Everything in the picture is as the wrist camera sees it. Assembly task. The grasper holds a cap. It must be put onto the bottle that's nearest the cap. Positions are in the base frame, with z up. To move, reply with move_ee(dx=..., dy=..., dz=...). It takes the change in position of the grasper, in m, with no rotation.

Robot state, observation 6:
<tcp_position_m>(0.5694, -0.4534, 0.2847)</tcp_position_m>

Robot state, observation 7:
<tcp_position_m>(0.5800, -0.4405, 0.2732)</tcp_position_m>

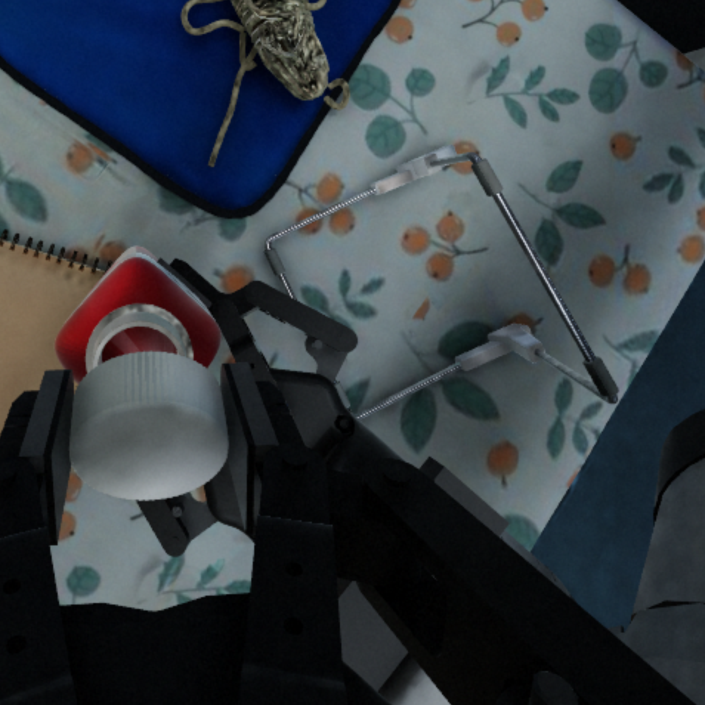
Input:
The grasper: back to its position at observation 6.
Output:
move_ee(dx=-0.0106, dy=-0.0129, dz=0.0115)
